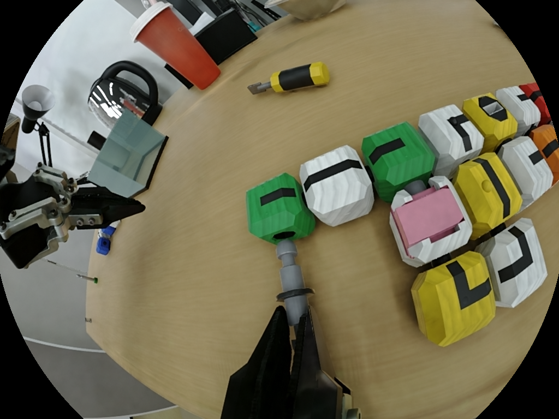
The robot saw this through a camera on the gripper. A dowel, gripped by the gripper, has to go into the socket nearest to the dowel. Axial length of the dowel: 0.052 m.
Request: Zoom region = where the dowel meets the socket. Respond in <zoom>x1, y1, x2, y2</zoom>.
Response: <zoom>220, 210, 340, 330</zoom>
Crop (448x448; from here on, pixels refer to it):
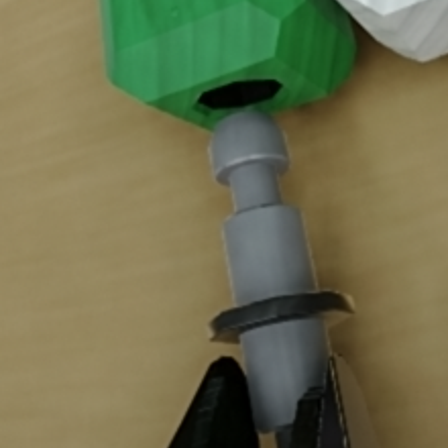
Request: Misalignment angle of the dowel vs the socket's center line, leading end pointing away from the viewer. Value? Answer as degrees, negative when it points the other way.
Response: 7.9
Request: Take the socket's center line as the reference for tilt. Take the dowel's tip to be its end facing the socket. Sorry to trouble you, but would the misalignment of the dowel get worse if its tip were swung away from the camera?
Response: Yes
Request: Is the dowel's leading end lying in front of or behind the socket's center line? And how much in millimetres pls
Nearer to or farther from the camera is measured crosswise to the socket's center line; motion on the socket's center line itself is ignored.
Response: 0.2 mm behind
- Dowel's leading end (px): (243, 122)
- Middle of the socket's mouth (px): (239, 97)
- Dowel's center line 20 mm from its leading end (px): (271, 271)
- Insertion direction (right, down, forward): [-0.17, -0.88, 0.45]
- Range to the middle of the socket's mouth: 9.7 cm
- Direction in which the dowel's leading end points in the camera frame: [-0.15, -0.81, 0.57]
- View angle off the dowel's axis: 65.0 deg
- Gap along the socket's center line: 3.4 mm
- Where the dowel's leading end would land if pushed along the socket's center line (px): (238, 98)
